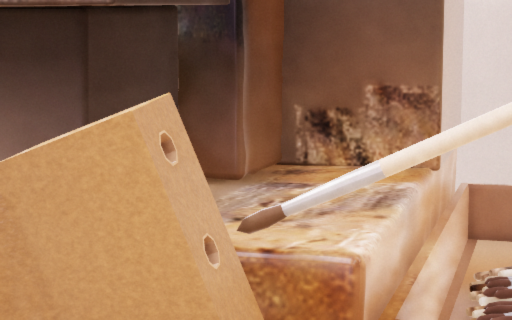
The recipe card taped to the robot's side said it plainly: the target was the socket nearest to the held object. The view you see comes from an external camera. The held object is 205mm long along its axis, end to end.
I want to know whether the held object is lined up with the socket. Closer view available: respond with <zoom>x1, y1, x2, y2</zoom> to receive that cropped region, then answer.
<zoom>170, 180, 310, 320</zoom>
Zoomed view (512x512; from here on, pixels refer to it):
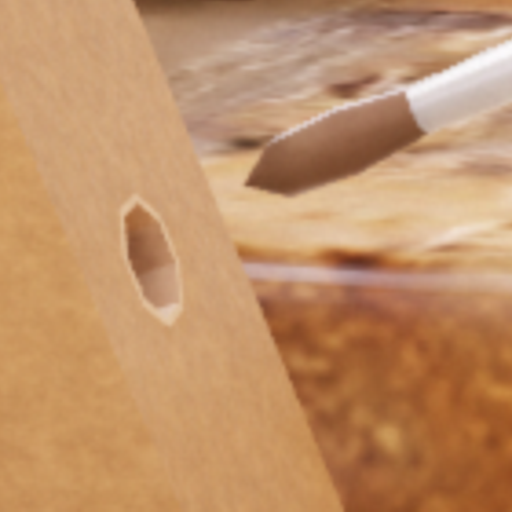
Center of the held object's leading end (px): [242, 185]
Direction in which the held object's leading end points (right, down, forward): [-0.87, 0.39, 0.29]
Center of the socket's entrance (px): [152, 259]
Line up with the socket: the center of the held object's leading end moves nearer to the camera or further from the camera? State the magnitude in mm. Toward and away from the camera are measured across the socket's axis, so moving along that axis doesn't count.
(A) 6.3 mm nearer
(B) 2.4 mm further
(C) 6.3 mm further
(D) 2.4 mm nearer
D
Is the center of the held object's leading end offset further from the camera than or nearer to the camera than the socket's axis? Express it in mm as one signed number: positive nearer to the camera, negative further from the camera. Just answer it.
-2.4
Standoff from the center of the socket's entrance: 9.6 mm
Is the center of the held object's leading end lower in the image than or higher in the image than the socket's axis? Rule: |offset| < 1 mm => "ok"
Higher
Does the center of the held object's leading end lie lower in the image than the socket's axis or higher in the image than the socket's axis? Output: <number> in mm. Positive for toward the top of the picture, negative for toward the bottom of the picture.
+3.8
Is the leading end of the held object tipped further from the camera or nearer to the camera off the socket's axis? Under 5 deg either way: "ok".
ok
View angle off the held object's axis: 70 deg
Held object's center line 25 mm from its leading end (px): [488, 81]
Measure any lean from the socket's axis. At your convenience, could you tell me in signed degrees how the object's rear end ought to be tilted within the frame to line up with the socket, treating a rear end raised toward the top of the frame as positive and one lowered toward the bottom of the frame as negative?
-4°
